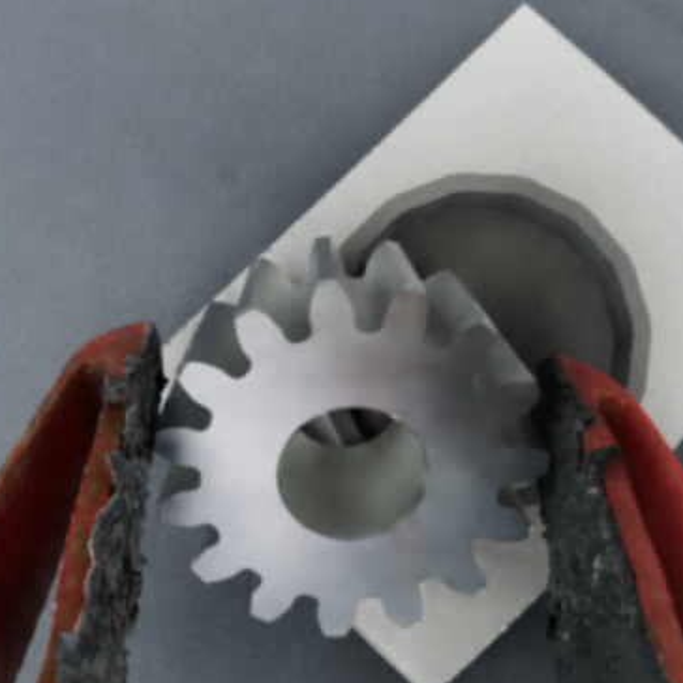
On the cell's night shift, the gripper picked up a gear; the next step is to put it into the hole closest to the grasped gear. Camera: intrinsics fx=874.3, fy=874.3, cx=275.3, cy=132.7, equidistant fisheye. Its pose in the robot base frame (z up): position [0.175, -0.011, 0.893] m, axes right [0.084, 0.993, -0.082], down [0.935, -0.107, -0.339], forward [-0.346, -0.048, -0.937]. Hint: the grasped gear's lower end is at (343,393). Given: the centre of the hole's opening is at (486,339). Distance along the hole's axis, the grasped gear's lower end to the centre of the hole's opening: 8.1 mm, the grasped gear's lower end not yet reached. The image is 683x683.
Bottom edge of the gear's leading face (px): (342,534)
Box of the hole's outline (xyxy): [332, 192, 632, 494]
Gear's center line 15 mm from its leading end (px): (348,437)
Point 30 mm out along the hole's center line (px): (527,308)
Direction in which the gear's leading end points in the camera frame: [0.03, -0.05, 1.00]
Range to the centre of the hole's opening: 12.6 cm
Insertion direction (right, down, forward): [0.08, 0.34, 0.94]
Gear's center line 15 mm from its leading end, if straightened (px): (342,387)
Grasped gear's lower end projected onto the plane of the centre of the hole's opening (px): (343,396)
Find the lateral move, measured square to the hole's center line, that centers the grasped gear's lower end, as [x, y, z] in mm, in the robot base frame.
[-5.7, 20.9, 0.0]
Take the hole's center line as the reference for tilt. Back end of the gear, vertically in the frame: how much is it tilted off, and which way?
23.0°, down
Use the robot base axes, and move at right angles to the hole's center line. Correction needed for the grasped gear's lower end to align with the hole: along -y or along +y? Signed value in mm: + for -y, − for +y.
-20.9
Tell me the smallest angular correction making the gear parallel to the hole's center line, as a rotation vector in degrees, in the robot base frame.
[0, -23, 0]
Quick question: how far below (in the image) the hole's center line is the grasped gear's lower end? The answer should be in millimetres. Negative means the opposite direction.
7.4
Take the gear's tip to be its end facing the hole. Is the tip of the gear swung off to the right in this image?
No.
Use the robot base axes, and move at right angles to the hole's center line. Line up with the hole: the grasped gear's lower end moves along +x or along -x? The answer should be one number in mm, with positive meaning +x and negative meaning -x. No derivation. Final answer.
-5.7
